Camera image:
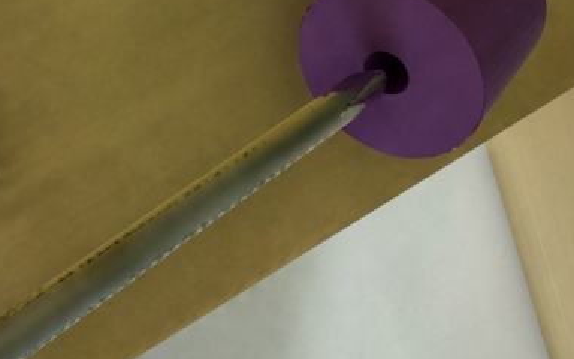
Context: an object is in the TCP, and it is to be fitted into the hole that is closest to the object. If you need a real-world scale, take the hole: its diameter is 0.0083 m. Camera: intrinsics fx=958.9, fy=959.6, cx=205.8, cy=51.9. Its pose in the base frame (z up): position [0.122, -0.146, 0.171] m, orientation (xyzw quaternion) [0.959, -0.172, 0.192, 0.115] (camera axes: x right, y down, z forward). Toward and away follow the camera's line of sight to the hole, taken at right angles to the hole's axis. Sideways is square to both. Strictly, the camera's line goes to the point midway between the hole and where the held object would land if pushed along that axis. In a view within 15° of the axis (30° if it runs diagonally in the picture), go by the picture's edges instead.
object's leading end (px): (381, 75)
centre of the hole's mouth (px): (385, 73)
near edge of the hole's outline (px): (398, 59)
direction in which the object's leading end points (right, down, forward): [0.70, -0.40, 0.59]
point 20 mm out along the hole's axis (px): (328, 136)
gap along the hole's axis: 2 mm
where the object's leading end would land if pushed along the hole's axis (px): (385, 71)
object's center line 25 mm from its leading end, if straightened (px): (307, 157)
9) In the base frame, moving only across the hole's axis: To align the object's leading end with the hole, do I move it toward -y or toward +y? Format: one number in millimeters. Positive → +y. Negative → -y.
0
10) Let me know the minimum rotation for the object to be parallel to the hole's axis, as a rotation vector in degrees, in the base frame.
[1, 9, 4]
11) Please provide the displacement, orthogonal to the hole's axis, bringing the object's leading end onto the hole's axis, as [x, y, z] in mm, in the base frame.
[0.0, -0.4, -0.1]
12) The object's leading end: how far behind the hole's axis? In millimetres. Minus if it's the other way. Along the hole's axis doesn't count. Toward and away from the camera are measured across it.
0
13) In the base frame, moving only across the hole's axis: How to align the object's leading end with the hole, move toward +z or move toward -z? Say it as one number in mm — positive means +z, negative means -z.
0
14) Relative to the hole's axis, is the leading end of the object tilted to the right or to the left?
right
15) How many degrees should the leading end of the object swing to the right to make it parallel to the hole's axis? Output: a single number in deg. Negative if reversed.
-8.8
